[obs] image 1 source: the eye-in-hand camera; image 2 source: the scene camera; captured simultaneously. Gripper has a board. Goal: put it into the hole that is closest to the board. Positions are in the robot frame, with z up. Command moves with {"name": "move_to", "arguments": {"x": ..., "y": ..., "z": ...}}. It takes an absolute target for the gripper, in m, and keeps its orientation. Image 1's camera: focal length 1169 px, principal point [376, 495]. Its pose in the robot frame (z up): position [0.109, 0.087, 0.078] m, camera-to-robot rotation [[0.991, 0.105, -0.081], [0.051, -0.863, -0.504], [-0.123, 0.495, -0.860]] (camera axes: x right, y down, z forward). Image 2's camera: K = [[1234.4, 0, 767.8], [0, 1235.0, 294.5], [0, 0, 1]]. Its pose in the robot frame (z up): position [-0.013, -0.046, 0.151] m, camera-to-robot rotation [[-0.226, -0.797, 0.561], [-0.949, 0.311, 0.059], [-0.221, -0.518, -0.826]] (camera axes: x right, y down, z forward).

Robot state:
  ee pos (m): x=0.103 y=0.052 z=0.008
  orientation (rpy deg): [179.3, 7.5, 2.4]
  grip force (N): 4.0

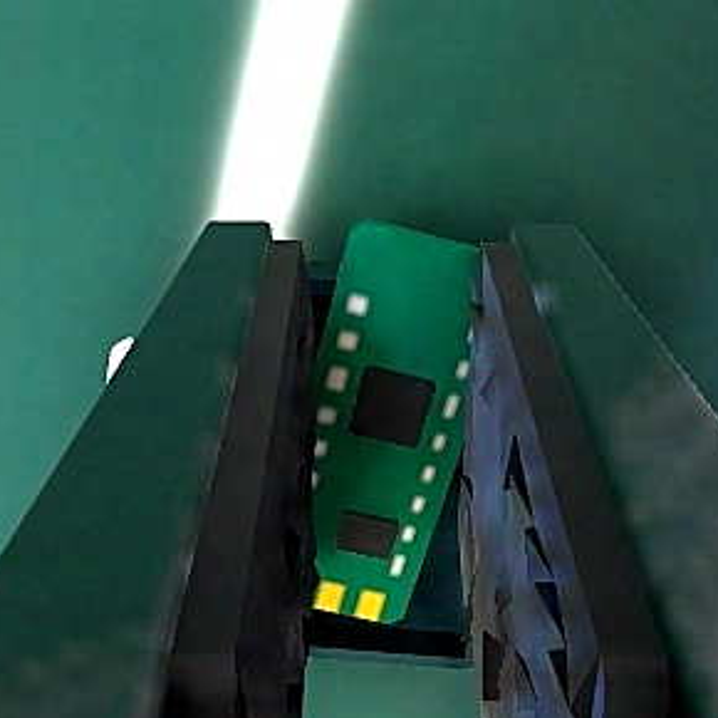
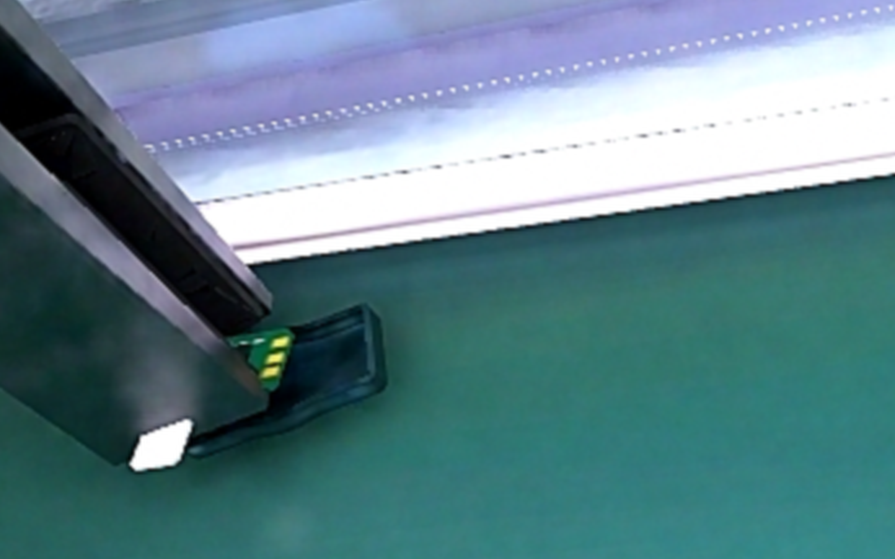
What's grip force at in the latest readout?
4.0 N
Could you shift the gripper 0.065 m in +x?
{"name": "move_to", "arguments": {"x": 0.168, "y": 0.052, "z": 0.008}}
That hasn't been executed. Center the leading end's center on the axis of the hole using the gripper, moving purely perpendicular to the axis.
{"name": "move_to", "arguments": {"x": 0.104, "y": 0.044, "z": 0.008}}
